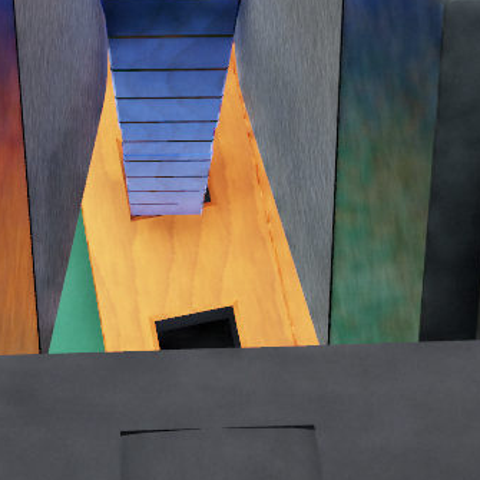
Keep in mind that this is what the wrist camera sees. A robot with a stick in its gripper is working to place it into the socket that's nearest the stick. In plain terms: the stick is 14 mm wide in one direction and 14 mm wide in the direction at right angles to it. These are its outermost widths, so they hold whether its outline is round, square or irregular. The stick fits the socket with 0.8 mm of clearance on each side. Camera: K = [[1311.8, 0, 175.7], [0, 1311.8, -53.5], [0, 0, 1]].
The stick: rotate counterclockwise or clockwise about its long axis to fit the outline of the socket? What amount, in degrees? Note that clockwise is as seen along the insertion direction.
Counterclockwise, 10 degrees
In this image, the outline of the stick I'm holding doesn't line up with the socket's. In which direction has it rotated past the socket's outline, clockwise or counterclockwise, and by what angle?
Clockwise, 10°.
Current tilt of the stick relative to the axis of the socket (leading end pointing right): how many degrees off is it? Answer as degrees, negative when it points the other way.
-1
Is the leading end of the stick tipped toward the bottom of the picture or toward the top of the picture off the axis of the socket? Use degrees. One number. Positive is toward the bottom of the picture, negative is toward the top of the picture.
-2
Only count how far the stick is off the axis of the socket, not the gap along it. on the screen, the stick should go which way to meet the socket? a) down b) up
b
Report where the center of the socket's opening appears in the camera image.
[166, 170]
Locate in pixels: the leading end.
[166, 179]
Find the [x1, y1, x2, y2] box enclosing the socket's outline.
[118, 123, 214, 218]
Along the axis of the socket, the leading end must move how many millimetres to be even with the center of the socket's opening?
Unclear from nearly end-on: probably 0 to 12 mm. A side view would help.
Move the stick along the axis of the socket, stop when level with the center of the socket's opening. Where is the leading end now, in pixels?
[166, 180]
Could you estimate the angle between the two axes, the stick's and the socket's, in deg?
2 degrees
